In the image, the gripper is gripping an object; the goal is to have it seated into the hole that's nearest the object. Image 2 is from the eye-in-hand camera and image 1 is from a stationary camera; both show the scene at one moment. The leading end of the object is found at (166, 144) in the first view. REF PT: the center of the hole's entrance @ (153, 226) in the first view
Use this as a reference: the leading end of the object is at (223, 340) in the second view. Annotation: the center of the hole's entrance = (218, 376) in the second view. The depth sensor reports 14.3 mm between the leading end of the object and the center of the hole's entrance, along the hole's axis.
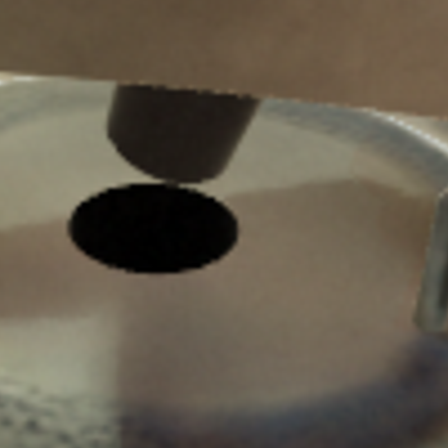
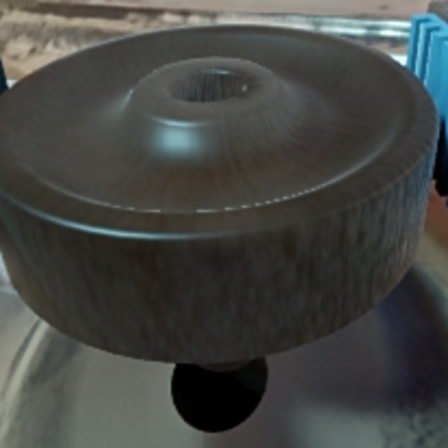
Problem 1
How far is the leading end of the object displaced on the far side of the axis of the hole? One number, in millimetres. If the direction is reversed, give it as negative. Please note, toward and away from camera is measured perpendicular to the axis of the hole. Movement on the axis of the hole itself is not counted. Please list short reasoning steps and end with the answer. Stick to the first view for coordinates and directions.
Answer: The first view: leading end at (166, 144), hole at (153, 226)
The second view: leading end at (223, 340), hole at (218, 376)
Let g be the gap along the axis, d the offset away from the first view's camera, and s the offset to the right in the first view
s ≈ 1.3 mm
In the first view it looks 9.3 mm out along the axis: 0.85 g + 0.53 d = 9.3
In the second view it looks 4.6 mm across the axis (right is positive): -0.69 d + 0.73 s = 4.6
Solving: g = 14.2 mm, d = -5.3 mm
So: -5.3

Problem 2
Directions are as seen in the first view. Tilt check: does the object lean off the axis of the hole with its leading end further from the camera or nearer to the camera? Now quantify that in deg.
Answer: further, 11°
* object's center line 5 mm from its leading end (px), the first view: (178, 111)
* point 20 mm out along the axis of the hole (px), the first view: (155, 79)
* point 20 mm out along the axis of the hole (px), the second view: (186, 332)
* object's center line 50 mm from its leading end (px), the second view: (206, 107)
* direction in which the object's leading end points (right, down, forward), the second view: [0.05, 0.88, 0.47]
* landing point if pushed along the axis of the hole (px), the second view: (243, 372)
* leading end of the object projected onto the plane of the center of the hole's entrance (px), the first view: (163, 249)
